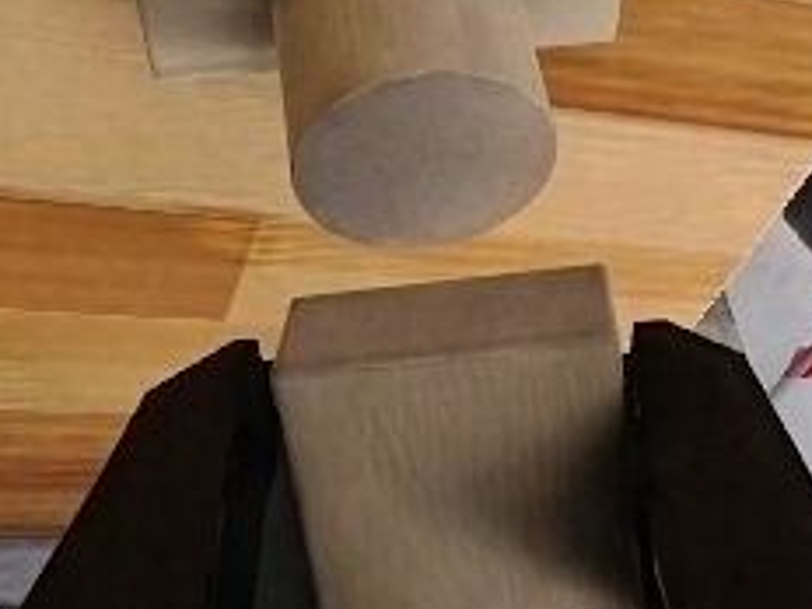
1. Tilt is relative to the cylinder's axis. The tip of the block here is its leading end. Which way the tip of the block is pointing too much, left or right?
It points too much to the right.

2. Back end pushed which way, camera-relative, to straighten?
Away from the camera.

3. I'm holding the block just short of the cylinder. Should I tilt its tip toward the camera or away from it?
Toward the camera.

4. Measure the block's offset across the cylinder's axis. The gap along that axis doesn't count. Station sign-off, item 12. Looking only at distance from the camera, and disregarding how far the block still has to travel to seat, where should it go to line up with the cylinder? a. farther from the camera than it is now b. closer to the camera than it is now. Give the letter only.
b
